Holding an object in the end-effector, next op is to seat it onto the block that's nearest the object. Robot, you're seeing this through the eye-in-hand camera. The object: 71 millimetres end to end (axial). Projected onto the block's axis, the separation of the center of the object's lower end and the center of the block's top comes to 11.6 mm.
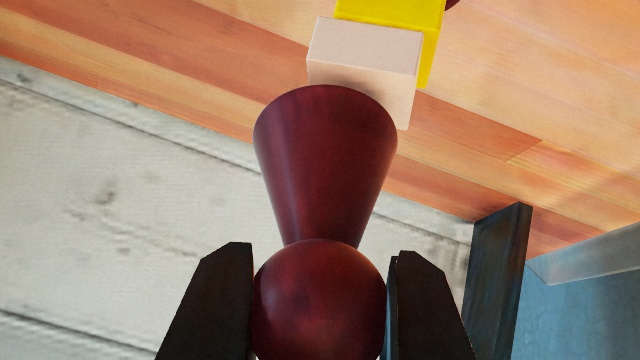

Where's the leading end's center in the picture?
(325, 139)
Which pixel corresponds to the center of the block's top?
(359, 97)
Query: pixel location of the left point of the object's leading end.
(253, 129)
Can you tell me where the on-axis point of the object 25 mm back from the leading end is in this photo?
(322, 208)
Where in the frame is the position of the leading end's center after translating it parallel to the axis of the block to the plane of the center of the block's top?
(334, 103)
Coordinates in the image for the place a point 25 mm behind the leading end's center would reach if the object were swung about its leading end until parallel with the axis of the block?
(303, 223)
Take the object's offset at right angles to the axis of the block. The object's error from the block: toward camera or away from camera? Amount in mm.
Away from camera, 6.1 mm.
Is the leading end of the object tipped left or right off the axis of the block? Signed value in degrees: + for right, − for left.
-9
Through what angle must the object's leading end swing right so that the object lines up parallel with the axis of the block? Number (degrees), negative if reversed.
9
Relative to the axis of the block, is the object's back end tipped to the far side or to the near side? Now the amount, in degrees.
21° to the near side
